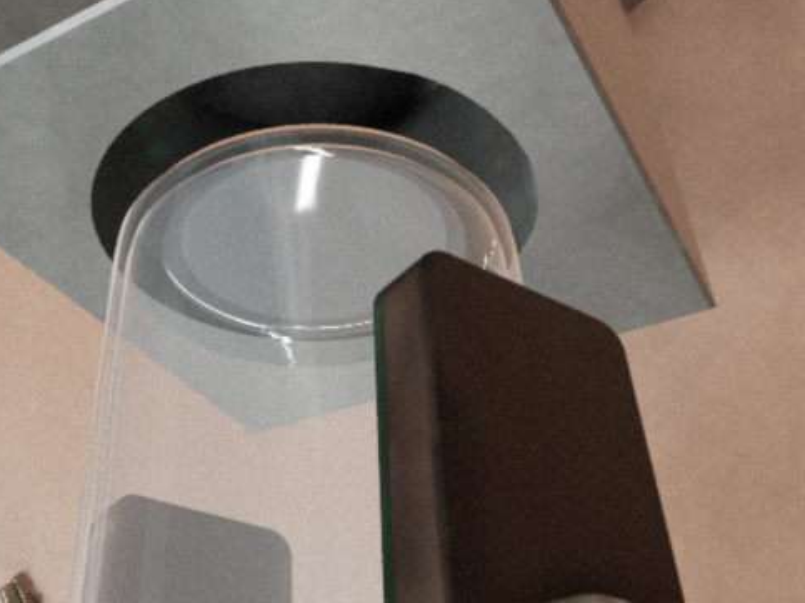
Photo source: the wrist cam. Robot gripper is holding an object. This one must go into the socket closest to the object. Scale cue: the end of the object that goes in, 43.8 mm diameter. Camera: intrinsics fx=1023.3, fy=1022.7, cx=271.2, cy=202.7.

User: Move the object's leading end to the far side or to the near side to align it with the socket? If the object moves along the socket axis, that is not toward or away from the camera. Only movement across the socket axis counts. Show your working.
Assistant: Leading end at [312, 243], socket at [313, 223]
Gap along the axis ≈ 0.3 mm
Pushed straight in, it lands at [312, 241]
Its miss has a component of 17.5 px to the far side
Scale that way ≈ 5.51 px/mm
Offset = 17.5 / 5.51 = 3.2 mm
So: Near side
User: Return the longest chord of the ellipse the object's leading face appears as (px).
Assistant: 370
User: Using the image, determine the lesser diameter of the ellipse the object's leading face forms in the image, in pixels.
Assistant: 225
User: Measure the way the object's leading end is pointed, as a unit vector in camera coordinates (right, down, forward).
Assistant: [0.00, -0.77, 0.64]
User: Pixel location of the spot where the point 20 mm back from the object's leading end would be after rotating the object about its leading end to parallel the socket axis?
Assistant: [314, 402]
